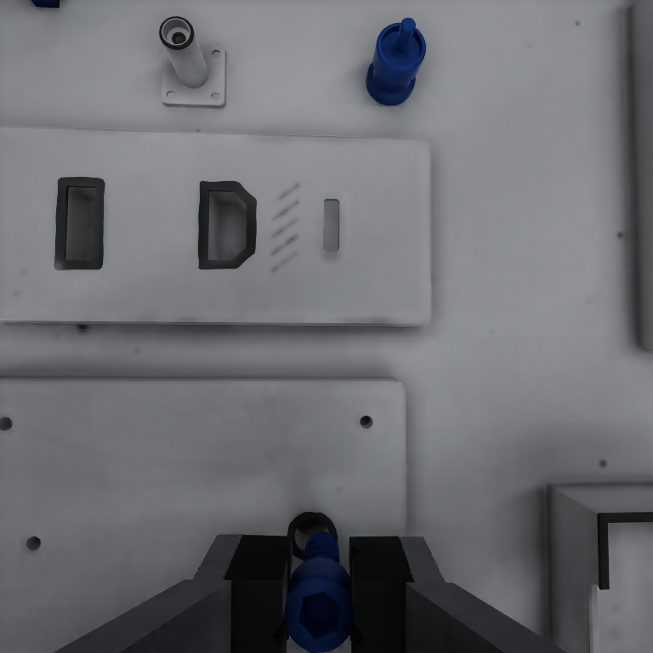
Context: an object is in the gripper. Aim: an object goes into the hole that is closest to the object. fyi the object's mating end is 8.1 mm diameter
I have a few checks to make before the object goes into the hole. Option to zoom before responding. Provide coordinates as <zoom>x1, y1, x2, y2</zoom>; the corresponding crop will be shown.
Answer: <zoom>230, 493, 390, 653</zoom>
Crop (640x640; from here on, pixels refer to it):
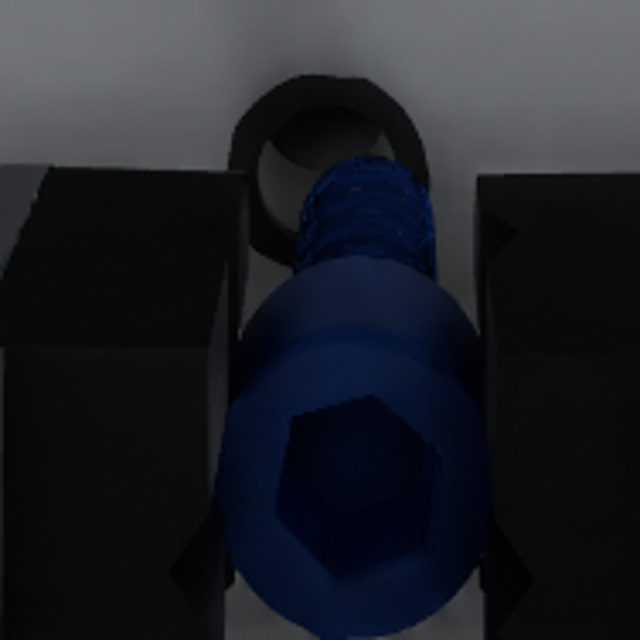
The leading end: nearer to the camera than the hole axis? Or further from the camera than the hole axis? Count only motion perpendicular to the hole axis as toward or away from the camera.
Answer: further
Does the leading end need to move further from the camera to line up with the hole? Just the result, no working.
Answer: no
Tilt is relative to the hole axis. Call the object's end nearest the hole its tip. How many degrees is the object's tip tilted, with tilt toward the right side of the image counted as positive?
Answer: 3°
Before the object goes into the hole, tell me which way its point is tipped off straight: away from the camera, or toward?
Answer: Away
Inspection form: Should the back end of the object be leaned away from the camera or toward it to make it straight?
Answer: The back end should be leaned 6° away from the camera.
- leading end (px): (367, 221)
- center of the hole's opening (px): (326, 175)
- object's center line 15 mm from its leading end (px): (361, 340)
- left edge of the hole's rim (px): (257, 181)
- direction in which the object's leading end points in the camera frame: [0.01, 0.14, 0.99]
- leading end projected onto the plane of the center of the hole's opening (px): (364, 186)
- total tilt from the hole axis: 6°
